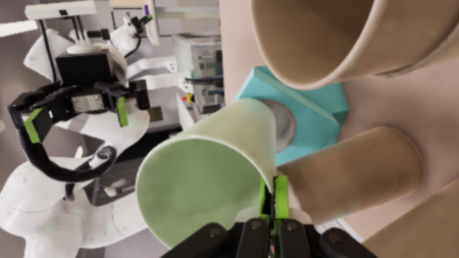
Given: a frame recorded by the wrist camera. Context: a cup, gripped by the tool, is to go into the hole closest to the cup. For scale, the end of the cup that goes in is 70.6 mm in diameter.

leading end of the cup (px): [248, 124]
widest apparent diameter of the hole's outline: 56 px
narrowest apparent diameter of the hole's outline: 50 px
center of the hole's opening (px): [265, 128]

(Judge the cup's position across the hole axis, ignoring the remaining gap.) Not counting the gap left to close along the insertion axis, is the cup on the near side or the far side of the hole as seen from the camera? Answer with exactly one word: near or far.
near
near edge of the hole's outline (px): [265, 102]

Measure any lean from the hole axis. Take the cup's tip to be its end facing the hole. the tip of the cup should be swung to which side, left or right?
left

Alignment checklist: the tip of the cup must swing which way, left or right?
left
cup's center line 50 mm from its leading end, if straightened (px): [247, 145]
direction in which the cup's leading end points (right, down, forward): [0.14, -0.25, 0.96]

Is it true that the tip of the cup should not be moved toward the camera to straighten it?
No
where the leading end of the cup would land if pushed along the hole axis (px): [248, 121]
